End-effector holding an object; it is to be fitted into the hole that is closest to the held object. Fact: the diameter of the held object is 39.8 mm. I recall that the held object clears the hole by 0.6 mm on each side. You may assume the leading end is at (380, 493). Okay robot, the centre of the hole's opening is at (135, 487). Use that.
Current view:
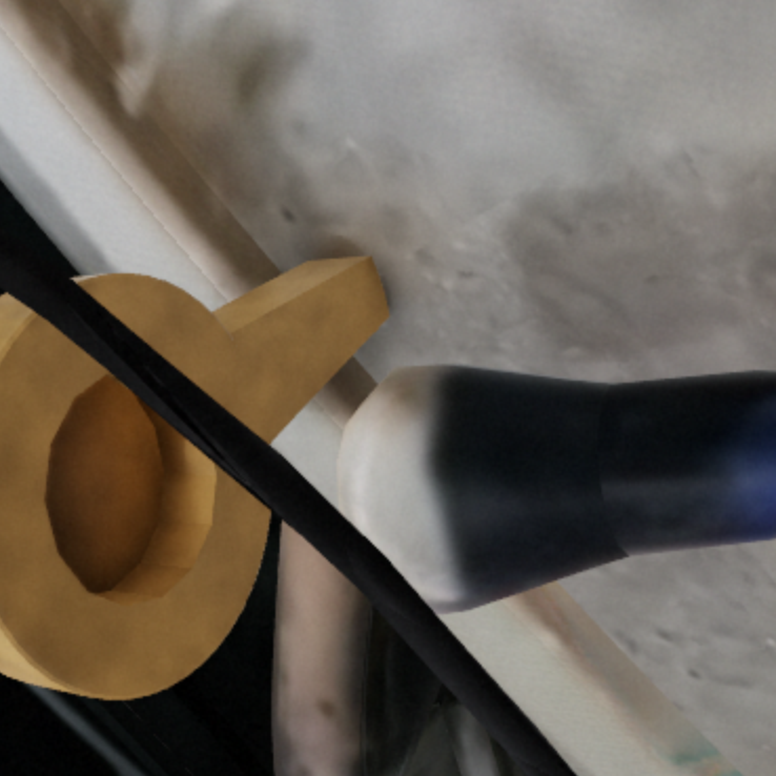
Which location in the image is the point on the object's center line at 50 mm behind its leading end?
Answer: (681, 464)
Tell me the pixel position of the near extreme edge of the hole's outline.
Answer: (44, 482)
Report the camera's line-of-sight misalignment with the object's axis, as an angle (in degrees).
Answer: 63°
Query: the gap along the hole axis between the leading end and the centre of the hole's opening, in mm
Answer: 46.5 mm
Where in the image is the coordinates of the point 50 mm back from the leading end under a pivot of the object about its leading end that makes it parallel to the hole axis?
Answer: (659, 505)
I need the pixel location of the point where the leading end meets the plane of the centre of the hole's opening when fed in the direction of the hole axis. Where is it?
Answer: (183, 484)
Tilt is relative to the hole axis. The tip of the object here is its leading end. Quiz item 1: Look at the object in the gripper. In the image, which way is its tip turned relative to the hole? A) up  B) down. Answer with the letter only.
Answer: B
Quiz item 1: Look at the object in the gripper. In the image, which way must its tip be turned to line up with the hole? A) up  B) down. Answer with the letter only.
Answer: A
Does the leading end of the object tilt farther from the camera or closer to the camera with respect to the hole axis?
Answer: Closer
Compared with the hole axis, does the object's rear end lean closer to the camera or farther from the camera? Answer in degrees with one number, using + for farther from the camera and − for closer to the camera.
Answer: 11
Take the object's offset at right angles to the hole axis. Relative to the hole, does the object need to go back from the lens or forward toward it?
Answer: Forward toward the lens, 11.8 mm.
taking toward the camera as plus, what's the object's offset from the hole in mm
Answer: -11.8 mm
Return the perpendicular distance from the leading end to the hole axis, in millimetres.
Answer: 11.8 mm
